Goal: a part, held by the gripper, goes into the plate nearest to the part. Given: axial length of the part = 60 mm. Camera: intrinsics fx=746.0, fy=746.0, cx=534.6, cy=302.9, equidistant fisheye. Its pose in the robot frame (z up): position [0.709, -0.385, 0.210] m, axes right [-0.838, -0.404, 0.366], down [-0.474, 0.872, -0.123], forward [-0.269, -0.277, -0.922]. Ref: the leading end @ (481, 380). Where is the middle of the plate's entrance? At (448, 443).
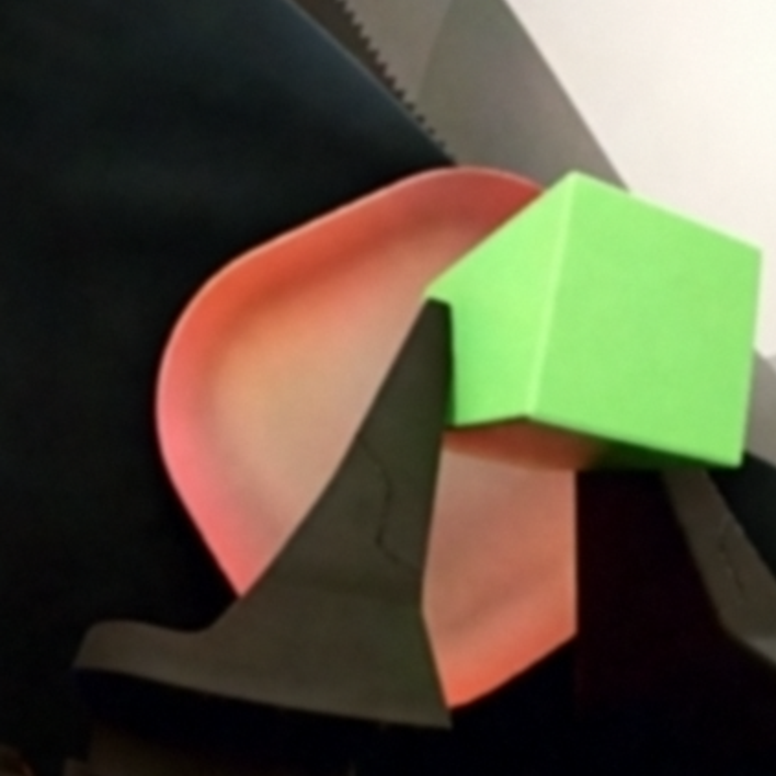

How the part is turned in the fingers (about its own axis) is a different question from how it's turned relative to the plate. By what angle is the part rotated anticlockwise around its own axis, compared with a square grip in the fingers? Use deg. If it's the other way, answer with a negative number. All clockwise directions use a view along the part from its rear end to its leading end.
0

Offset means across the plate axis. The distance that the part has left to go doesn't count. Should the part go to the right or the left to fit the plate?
It should go to the right.

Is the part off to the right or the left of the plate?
It's off to the left.

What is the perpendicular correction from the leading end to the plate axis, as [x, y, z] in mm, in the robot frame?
[-14.1, 9.6, 0.0]

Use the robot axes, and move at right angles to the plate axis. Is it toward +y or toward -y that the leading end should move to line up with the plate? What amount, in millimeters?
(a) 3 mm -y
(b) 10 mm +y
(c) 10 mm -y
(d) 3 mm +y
b

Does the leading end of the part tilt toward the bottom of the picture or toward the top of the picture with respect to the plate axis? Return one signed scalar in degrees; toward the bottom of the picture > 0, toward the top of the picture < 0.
5

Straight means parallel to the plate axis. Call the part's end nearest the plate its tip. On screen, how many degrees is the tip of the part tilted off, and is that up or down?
5°, down

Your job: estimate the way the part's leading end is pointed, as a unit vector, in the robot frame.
[0.01, 0.10, -1.00]

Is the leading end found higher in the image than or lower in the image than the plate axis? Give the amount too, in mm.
higher, 15 mm

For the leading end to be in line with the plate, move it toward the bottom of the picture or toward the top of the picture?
down
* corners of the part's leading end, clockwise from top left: (425, 286), (562, 328), (536, 471), (391, 437)
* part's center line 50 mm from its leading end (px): (618, 336)
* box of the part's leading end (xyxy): [391, 286, 562, 471]
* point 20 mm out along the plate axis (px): (470, 448)
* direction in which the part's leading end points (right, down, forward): [-0.41, 0.20, 0.89]
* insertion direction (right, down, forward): [-0.37, 0.12, 0.92]
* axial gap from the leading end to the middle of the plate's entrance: 56 mm
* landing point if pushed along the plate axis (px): (416, 385)
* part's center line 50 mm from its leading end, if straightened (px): (602, 369)
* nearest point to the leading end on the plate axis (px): (524, 459)
